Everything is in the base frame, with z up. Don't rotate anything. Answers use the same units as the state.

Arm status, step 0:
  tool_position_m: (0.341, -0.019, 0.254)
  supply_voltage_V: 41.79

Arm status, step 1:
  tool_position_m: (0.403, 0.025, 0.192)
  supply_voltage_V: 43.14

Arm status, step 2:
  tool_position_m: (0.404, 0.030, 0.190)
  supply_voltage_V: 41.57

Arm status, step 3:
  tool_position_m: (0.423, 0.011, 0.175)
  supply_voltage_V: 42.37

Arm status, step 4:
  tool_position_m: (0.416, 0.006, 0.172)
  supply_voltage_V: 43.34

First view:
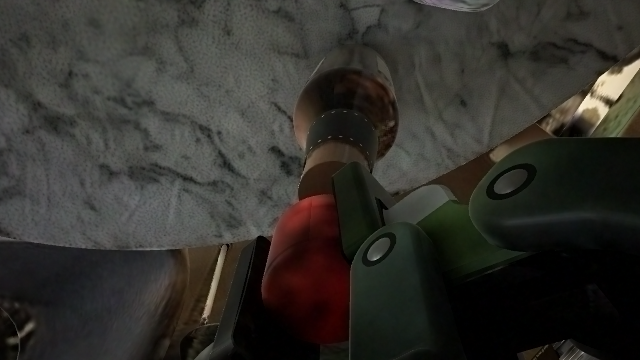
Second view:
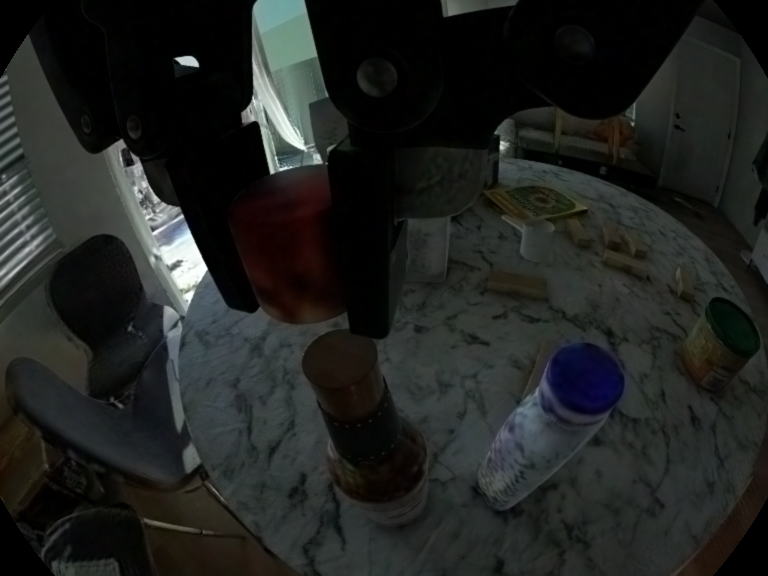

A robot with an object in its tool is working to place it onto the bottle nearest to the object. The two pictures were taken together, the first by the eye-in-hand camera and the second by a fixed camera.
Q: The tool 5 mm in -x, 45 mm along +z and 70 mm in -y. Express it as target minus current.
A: (-0.005, -0.070, 0.045)
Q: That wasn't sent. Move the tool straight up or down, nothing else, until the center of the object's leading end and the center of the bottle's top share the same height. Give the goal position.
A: (0.416, 0.006, 0.146)
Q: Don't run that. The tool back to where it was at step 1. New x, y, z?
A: (0.403, 0.025, 0.192)
